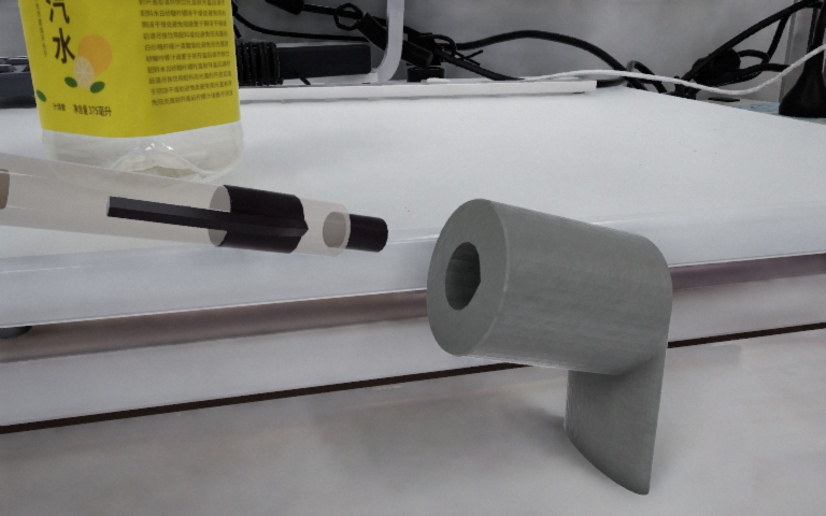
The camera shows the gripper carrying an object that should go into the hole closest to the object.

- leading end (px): x=379, y=235
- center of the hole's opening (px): x=462, y=276
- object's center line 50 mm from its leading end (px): x=122, y=203
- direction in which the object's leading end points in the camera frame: [0.81, 0.08, 0.59]
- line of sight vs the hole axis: 61 degrees
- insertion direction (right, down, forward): [0.89, 0.16, 0.42]
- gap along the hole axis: 19.7 mm
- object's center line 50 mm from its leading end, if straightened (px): x=116, y=185
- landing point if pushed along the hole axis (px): x=462, y=251

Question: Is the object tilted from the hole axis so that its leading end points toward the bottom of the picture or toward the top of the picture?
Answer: up

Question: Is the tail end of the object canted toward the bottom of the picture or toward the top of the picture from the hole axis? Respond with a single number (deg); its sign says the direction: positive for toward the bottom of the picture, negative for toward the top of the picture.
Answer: 3

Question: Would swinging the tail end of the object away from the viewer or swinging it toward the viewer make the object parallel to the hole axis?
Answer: away

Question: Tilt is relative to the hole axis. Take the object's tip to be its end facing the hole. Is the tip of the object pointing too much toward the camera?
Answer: No

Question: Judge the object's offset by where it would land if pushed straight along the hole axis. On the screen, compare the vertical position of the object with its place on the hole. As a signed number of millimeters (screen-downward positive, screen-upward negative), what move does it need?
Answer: +5.3 mm

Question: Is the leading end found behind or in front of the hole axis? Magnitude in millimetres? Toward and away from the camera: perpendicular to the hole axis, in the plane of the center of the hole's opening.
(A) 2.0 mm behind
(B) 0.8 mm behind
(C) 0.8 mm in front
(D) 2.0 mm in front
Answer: A

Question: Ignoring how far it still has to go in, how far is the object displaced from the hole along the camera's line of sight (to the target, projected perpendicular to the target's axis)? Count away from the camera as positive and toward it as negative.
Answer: +2.0 mm
